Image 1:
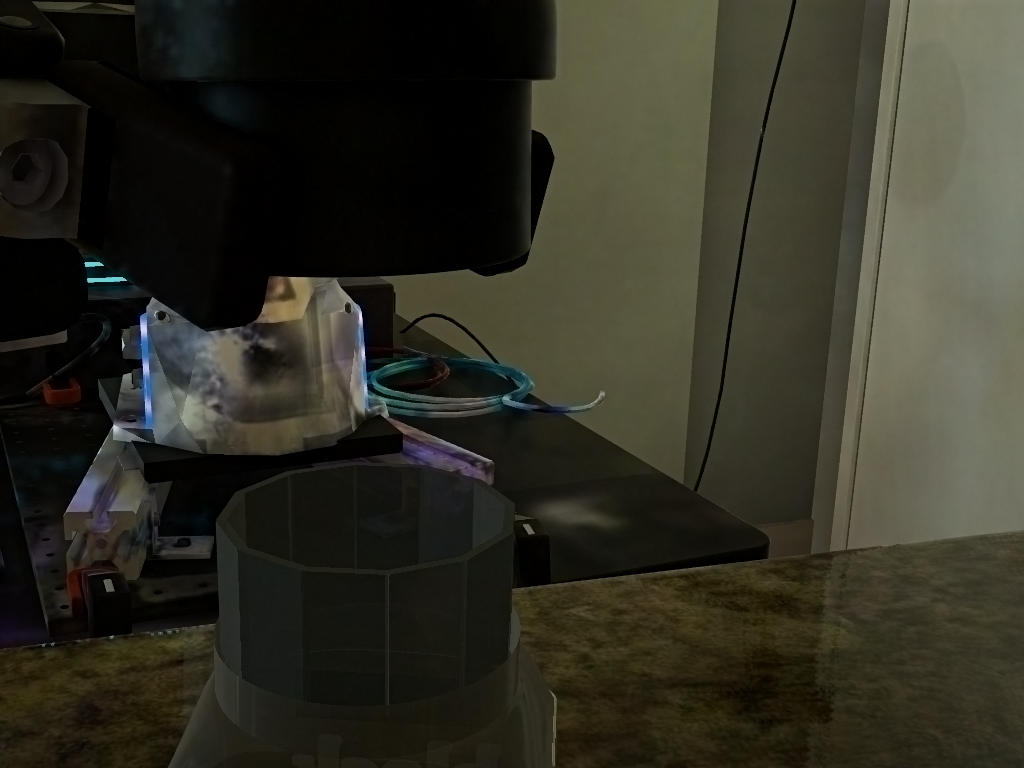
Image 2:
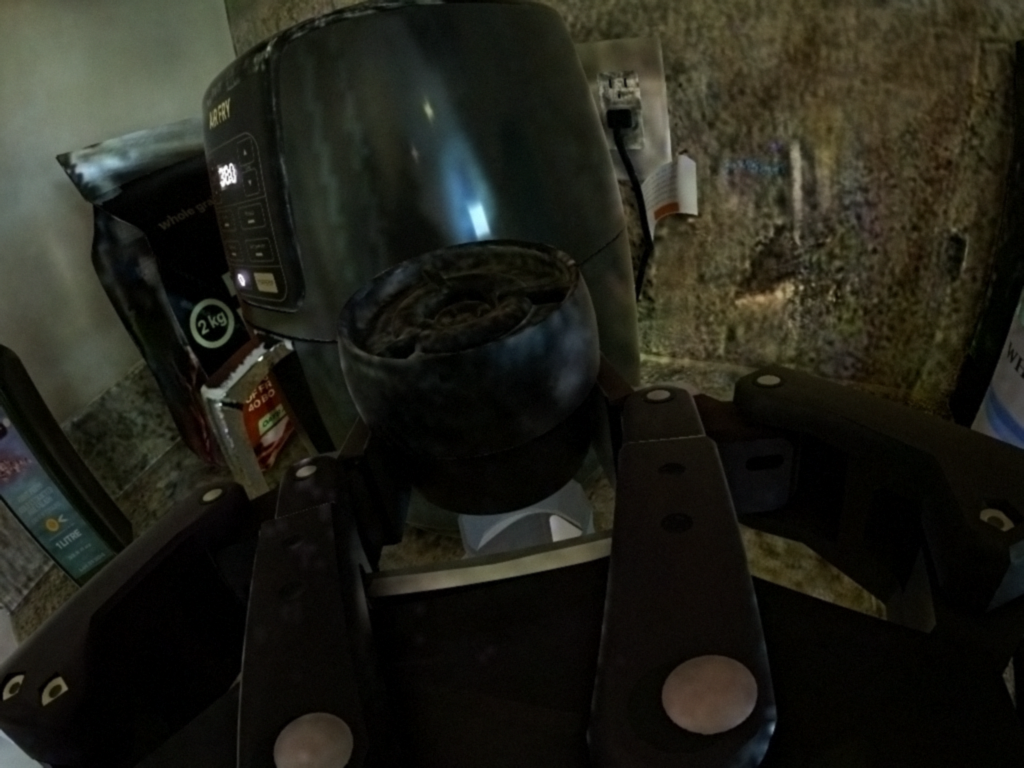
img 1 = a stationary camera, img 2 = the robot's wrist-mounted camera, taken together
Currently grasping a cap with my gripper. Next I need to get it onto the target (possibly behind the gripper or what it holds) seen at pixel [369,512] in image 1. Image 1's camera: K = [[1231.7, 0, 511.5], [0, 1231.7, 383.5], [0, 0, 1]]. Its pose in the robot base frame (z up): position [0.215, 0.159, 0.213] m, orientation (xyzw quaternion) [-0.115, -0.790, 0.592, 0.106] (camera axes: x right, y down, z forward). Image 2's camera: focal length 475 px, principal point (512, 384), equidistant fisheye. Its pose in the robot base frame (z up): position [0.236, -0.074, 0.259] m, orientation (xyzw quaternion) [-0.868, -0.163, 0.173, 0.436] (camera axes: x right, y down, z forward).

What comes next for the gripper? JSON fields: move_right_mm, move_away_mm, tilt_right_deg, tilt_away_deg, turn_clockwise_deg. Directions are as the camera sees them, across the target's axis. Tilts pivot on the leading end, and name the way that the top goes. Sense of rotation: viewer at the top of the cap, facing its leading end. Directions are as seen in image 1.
{"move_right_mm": 1.6, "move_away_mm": -5.4, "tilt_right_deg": 2, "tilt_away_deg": -3, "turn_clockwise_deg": 0}

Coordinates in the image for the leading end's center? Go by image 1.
(356, 252)

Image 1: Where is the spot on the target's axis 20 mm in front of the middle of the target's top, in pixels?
(369, 372)

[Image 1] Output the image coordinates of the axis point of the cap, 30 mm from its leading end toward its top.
(348, 19)

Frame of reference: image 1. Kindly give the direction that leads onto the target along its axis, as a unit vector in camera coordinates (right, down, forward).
[-0.03, 0.96, 0.28]

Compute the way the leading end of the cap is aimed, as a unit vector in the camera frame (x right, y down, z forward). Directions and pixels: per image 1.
[0.00, 0.97, 0.23]

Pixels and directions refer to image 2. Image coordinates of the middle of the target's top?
(524, 514)

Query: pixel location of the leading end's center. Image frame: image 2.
(496, 441)

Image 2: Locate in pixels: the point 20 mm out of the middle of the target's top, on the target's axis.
(513, 468)

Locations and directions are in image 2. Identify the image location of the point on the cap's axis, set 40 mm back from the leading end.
(458, 296)

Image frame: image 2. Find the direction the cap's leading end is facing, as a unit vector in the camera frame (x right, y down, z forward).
[0.16, 0.78, 0.61]

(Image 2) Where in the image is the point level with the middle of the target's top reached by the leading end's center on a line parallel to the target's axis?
(517, 528)

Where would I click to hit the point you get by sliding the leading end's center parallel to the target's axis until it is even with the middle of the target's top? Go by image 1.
(357, 497)
